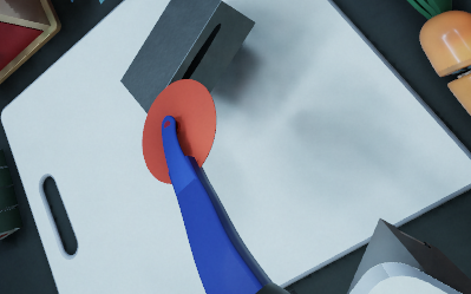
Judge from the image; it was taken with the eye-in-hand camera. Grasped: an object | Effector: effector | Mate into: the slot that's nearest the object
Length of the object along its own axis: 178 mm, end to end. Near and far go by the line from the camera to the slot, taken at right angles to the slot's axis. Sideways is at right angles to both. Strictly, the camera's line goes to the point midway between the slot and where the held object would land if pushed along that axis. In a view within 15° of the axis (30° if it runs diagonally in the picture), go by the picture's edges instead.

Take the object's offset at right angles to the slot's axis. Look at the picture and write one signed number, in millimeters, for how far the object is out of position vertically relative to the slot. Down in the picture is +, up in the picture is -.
+32.6 mm
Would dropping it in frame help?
No
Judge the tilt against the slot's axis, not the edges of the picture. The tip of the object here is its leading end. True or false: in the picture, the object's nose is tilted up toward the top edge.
True
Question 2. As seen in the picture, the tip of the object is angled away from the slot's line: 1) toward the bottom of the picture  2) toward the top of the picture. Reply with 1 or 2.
2
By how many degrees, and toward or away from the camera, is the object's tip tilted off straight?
2.5 degrees, away from the camera.
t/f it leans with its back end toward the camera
true
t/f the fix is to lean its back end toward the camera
false
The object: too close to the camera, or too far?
Too close
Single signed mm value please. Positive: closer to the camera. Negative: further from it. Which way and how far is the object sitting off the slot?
8.5
